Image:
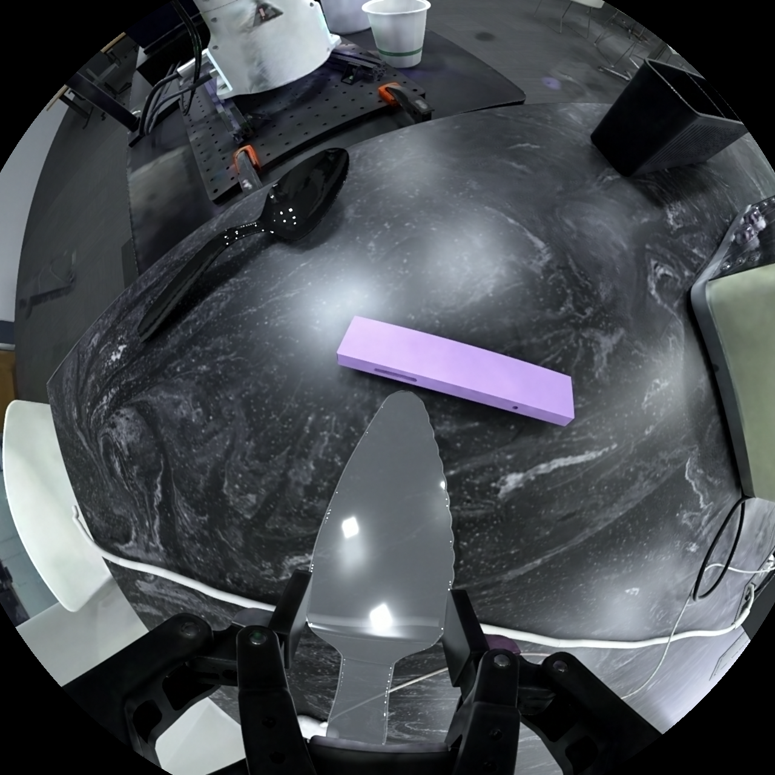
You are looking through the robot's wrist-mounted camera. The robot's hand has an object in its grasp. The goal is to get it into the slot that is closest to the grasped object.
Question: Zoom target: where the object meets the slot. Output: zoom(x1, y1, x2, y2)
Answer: zoom(290, 310, 520, 540)
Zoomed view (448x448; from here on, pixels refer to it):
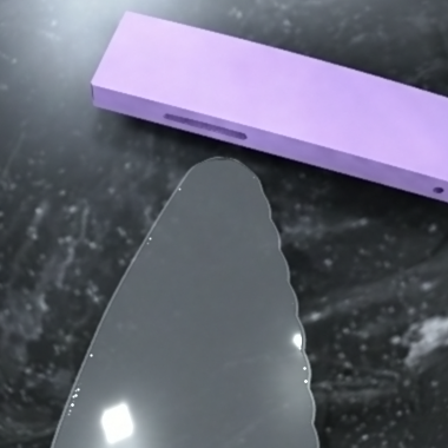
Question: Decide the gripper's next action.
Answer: Tilt the object's back end 8° left, pivoting on its leading end. Shift the object 8.1 mm left and 2.3 mm toward the camera. Then slide it straight in.
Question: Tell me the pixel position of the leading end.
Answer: (226, 156)
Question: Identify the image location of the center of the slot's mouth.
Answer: (205, 126)
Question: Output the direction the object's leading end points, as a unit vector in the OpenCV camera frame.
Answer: [0.13, -0.83, 0.55]
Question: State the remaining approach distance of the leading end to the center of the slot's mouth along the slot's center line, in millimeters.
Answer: 6.0 mm
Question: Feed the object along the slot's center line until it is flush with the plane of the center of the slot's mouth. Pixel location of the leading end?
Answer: (231, 139)
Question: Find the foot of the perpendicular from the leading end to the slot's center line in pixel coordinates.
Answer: (199, 143)
